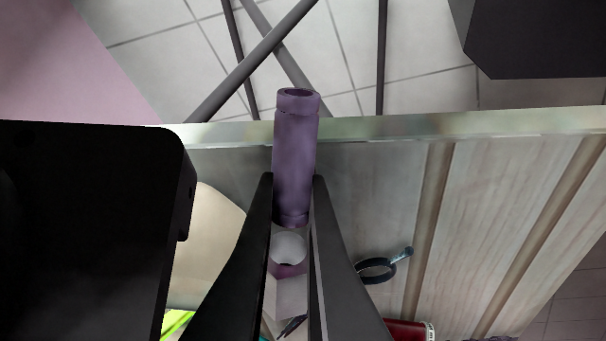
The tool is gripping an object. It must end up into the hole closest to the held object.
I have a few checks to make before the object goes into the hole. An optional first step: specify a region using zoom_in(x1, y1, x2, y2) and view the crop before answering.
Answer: zoom_in(160, 60, 390, 290)
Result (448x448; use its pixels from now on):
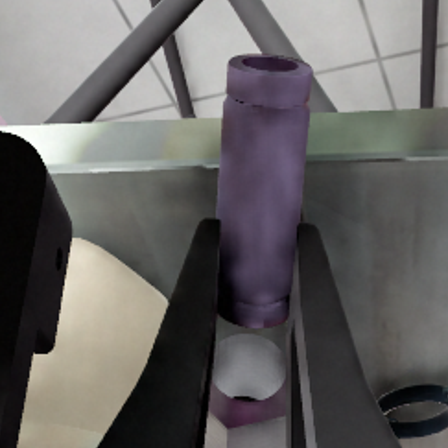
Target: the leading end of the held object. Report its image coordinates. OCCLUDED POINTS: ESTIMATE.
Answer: (252, 309)
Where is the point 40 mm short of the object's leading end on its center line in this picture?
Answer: (268, 89)
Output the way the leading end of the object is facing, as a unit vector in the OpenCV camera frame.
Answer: [-0.07, 0.90, 0.43]
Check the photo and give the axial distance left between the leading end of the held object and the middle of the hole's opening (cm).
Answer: 1.74 cm
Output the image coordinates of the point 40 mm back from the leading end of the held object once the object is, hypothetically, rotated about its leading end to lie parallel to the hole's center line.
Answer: (264, 151)
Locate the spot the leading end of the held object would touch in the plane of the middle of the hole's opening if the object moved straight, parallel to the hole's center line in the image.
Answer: (248, 358)
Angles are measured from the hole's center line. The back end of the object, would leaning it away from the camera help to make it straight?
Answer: No
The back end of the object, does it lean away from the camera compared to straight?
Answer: Yes
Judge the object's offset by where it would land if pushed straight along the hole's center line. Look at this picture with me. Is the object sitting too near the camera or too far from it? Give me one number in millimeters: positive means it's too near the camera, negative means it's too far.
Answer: -1.5 mm
